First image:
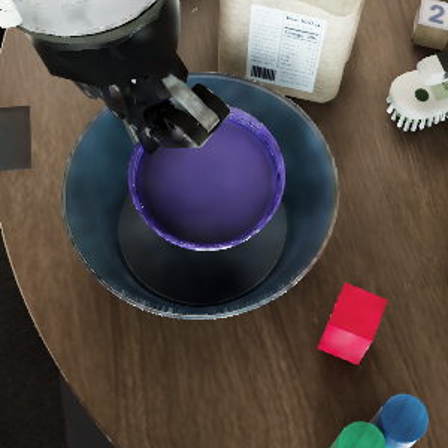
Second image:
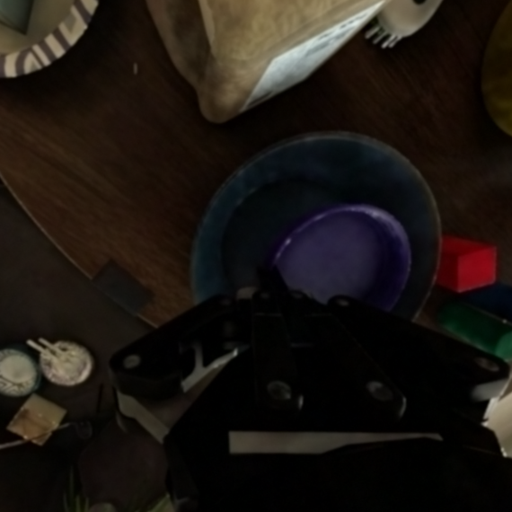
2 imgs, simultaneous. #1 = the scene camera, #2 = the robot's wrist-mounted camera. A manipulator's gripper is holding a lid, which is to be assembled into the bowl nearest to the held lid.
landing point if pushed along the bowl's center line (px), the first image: x=207, y=187
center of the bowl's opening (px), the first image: x=203, y=187
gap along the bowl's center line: 9.1 mm
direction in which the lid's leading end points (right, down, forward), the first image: [-0.19, 0.32, 0.93]
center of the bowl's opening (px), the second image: x=316, y=271
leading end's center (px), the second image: x=325, y=272
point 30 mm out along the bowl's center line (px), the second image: x=338, y=287
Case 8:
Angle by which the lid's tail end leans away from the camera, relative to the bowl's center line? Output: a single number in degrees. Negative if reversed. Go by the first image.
-9
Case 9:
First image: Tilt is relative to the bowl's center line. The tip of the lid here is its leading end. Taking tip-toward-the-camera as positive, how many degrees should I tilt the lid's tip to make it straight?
9 degrees
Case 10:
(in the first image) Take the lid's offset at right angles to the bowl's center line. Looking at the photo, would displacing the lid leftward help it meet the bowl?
Yes
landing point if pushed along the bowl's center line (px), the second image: x=319, y=268
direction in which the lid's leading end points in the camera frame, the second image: [-0.18, -0.38, 0.91]
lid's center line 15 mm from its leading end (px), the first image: x=208, y=173
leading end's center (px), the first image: x=207, y=181
